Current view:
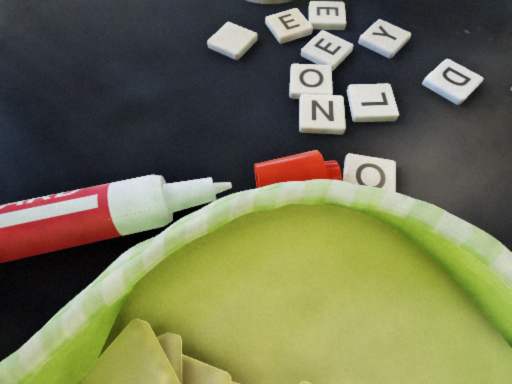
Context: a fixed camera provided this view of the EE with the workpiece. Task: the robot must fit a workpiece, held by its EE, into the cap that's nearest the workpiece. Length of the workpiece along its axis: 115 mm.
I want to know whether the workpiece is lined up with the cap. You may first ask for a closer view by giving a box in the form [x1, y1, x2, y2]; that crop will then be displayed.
[130, 100, 290, 260]
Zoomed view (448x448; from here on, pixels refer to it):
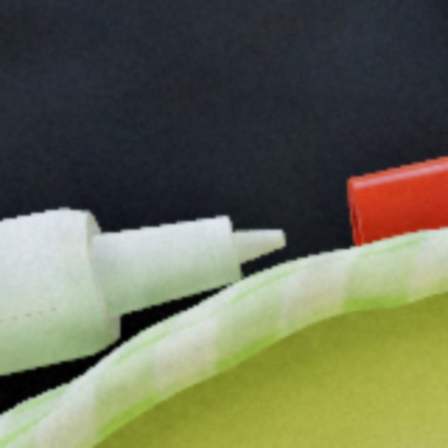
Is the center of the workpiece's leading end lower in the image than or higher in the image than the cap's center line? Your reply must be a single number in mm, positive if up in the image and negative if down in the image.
2
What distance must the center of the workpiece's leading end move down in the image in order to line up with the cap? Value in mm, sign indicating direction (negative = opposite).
2
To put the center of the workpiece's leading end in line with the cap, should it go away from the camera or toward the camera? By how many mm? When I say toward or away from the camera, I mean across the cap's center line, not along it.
Hard to tell from this view: probably between 7 mm toward and 14 mm away. A closer look or another angle would help.
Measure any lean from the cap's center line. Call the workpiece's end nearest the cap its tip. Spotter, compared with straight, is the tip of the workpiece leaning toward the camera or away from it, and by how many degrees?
Away from the camera, 4°
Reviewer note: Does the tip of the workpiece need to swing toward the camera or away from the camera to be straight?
The tip needs to swing 4° toward the camera.
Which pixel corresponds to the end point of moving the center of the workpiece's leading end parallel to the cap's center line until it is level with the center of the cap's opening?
[355, 225]
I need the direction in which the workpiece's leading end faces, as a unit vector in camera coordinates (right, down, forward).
[0.97, -0.21, 0.13]
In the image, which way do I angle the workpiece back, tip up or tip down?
Tip down
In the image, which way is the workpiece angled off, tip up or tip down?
Tip up
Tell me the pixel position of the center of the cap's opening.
[359, 243]
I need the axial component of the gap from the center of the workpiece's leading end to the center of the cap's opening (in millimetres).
9 mm
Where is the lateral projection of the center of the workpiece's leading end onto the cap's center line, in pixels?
[287, 255]
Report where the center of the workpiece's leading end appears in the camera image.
[284, 237]
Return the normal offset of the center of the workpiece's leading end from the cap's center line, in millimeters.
2 mm
